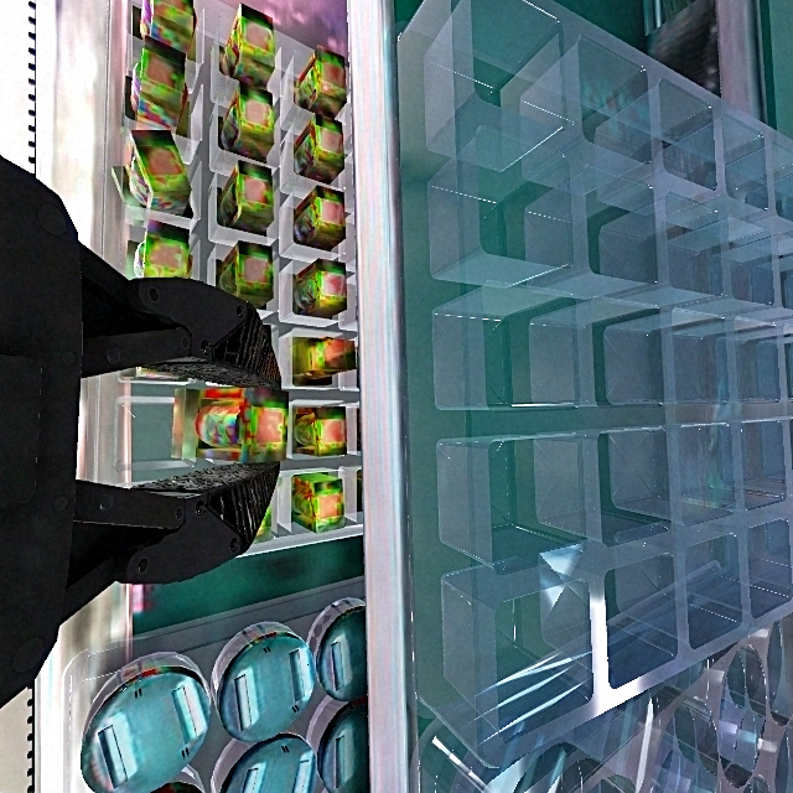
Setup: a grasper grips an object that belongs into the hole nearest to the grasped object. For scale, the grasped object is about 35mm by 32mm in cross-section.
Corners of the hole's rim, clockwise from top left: [115, 395], [198, 397], [196, 467], [113, 472]
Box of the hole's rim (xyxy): [113, 395, 198, 472]
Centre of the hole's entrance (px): [157, 433]
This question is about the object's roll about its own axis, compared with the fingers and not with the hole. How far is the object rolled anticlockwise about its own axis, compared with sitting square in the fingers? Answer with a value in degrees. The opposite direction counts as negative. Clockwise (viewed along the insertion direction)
-1
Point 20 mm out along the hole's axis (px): [161, 434]
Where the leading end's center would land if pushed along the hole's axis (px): [190, 423]
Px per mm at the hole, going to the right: 2.1
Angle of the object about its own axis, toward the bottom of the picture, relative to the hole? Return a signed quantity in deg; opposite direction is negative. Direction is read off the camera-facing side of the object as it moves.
-2
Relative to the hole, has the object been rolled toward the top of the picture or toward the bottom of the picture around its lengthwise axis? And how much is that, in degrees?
Up, 2 deg
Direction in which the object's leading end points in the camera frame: [-0.84, 0.02, 0.55]
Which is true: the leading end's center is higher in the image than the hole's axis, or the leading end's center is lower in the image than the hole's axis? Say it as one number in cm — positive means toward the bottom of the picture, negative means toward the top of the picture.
-0.55
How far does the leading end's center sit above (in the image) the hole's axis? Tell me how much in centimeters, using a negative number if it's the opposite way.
+0.55
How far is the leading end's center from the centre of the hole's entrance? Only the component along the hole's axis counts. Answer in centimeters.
Unclear from nearly end-on: about 2.60 to 5.50 cm. A side view would help.
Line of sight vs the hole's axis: 5 deg
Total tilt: 22 deg
